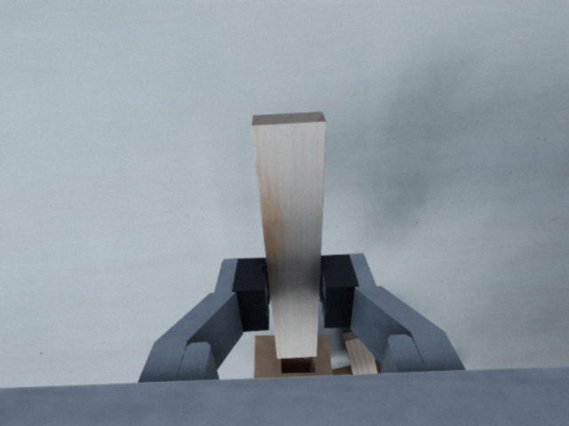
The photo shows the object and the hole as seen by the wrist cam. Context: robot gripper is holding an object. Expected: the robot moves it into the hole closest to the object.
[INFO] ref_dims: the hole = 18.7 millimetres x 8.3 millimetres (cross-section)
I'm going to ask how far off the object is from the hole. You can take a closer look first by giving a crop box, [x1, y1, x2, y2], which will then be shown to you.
[210, 236, 400, 426]
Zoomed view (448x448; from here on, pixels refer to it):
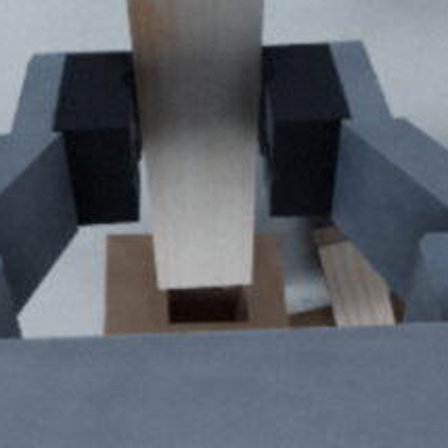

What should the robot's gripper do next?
Tilt the object's tail end 9° to the right and 6° toward the viewer, pivoting on its leading end. Shift the object 2.7 mm to the right and 6.8 mm away from the viewer. Then guide it straight in.

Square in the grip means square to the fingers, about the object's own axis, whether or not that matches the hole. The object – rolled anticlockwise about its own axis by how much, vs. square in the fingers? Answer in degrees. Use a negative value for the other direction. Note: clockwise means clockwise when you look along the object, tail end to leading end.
1

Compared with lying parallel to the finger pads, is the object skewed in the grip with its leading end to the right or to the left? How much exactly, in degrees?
0°
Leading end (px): (203, 268)
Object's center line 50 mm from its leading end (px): (198, 92)
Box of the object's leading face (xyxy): [157, 248, 251, 290]
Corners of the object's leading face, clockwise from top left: (157, 253), (247, 248), (251, 284), (158, 290)
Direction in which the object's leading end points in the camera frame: [0.04, 0.80, 0.60]
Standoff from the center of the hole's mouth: 37.2 mm
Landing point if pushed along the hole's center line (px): (188, 329)
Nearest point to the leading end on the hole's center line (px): (226, 239)
